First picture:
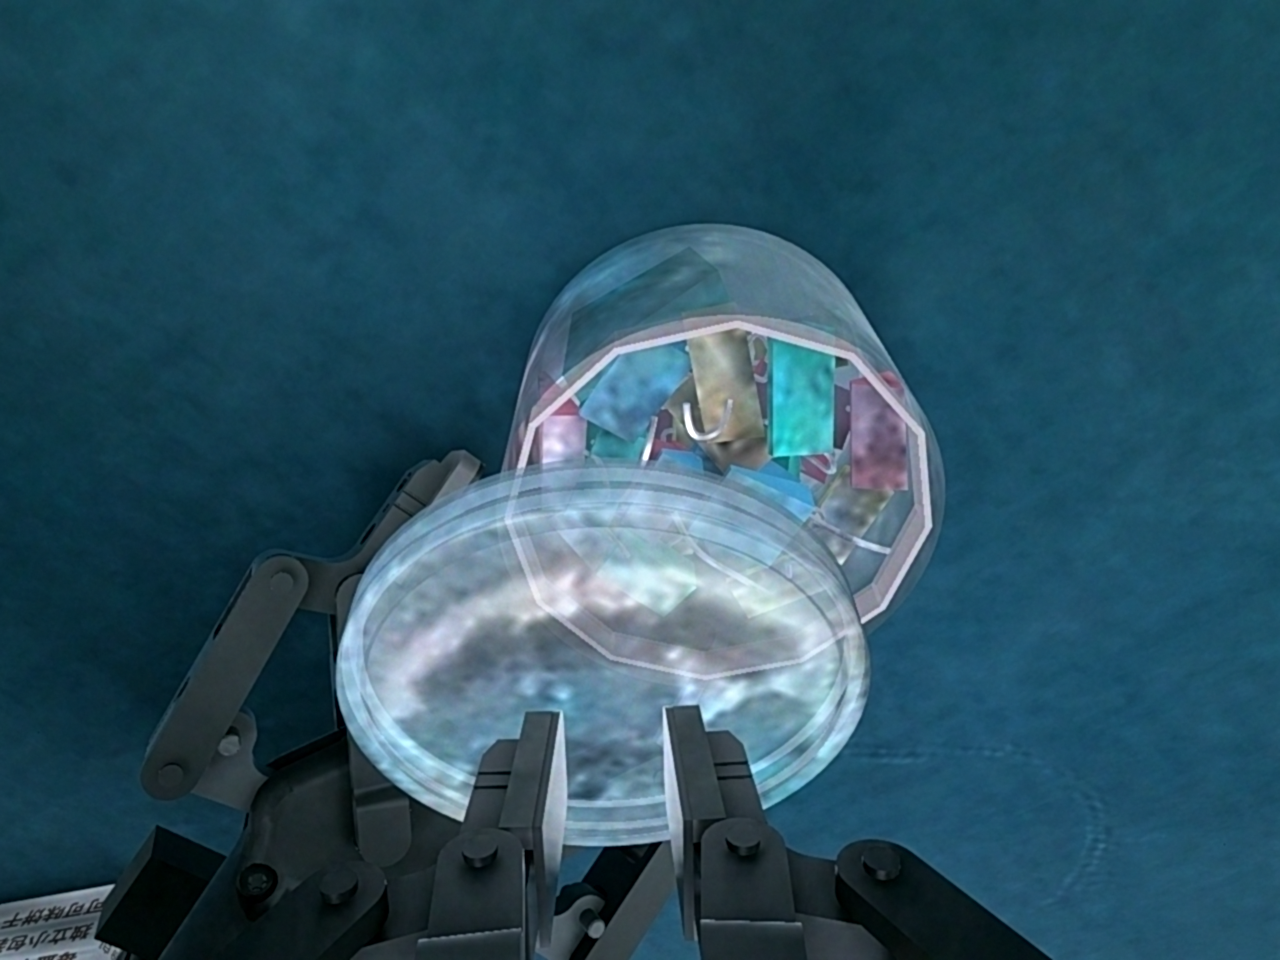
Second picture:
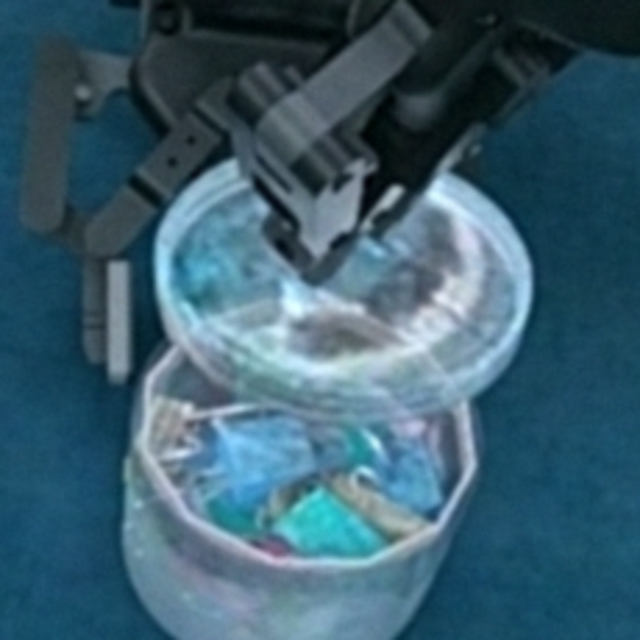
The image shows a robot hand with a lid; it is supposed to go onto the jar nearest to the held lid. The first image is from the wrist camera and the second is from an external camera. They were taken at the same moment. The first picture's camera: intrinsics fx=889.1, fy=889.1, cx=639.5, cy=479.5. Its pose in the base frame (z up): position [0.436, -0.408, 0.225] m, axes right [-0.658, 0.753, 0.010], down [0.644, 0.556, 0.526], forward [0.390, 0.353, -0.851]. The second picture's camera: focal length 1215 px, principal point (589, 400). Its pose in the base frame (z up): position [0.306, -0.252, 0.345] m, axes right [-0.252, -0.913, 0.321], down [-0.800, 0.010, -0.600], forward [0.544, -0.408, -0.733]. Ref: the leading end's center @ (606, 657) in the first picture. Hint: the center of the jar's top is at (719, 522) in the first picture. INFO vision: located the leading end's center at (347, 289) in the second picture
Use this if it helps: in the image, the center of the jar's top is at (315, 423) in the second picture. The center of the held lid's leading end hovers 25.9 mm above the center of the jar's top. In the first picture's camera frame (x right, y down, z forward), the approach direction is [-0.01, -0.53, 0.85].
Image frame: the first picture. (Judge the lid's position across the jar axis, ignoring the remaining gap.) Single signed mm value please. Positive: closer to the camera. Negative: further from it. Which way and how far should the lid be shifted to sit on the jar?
13.7
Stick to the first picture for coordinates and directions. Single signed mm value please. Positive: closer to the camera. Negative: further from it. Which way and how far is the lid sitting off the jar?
-13.7
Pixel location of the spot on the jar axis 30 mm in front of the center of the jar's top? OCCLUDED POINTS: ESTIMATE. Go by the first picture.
(733, 612)
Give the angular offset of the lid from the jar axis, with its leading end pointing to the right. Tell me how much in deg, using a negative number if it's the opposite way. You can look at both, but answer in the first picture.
-1
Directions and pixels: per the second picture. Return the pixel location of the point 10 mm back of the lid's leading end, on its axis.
(349, 263)
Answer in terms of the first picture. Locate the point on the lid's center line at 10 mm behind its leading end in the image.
(606, 697)
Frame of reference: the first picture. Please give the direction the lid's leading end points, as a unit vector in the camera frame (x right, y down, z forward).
[-0.03, -0.62, 0.78]
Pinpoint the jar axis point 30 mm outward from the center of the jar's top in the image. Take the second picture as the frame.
(332, 356)
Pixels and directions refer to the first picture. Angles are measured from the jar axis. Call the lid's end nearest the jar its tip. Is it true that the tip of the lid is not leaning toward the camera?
No
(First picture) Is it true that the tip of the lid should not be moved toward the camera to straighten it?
Yes
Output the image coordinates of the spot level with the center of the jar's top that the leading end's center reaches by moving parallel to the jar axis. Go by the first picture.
(608, 578)
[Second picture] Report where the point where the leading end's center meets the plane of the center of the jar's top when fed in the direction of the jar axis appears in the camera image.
(332, 347)
